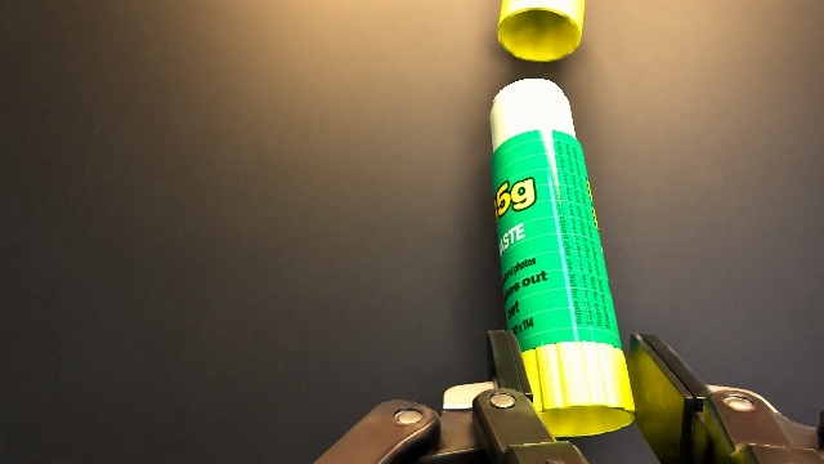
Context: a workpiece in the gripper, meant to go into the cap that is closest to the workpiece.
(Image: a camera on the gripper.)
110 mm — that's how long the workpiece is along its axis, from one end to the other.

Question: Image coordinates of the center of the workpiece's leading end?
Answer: [527, 103]
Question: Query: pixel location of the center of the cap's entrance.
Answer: [538, 36]
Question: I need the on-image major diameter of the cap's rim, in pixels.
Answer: 77 px
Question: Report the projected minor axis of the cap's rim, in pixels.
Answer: 49 px
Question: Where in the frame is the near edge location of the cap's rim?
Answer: [542, 9]
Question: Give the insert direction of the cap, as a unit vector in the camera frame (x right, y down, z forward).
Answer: [0.19, -0.92, 0.35]
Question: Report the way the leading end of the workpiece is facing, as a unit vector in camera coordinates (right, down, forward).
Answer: [-0.01, -0.85, 0.53]
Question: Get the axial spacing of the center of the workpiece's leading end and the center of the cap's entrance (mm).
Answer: 29 mm
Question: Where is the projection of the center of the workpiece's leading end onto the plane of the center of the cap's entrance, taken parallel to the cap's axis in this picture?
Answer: [537, 34]
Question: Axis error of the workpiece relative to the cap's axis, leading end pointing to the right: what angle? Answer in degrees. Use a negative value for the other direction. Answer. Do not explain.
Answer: -12
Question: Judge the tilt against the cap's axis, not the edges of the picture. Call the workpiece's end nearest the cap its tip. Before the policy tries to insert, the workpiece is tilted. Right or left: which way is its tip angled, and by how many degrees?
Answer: Left, 12 degrees
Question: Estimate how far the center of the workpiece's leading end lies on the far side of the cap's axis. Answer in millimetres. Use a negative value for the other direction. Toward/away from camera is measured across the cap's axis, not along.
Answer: -1
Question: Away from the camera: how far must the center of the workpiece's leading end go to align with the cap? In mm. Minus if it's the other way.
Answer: 1
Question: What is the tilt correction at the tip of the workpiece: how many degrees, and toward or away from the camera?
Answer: 10° toward the camera
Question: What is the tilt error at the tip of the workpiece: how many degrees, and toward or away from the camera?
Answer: 10° away from the camera
